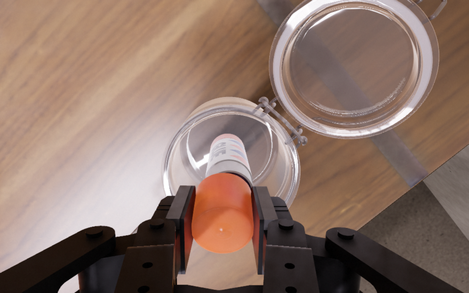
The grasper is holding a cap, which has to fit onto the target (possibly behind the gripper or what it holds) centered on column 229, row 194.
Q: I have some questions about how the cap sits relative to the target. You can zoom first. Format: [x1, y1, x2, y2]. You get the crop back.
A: [150, 150, 280, 280]
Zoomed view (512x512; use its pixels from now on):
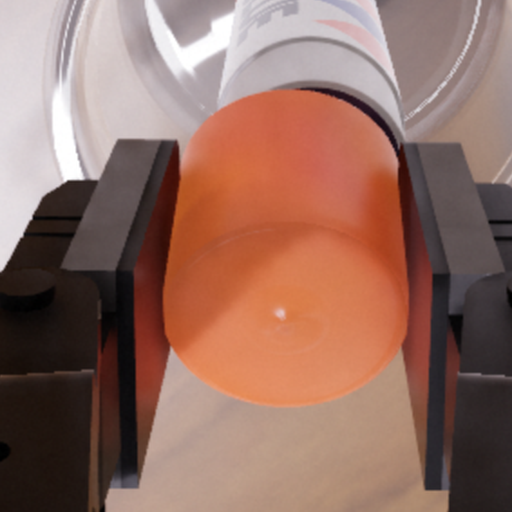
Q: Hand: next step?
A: Tilt the cap's tail end 15° closer to the camera, pivoting on its leading end. Move the cap 2.7 mm right and 0.5 mm farther from the camera. Then push it straight on.
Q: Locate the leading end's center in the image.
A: (289, 182)
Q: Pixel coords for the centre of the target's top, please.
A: (311, 175)
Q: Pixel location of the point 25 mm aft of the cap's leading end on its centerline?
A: (285, 321)
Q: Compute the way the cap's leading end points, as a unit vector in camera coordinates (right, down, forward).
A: [-0.01, -0.46, 0.89]
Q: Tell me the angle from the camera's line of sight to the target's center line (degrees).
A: 21°
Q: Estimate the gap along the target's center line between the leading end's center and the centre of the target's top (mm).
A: 3.6 mm
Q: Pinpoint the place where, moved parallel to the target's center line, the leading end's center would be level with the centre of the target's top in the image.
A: (290, 171)
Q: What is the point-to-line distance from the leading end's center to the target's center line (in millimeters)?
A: 2.8 mm
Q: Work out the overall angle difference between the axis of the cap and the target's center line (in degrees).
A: 15°
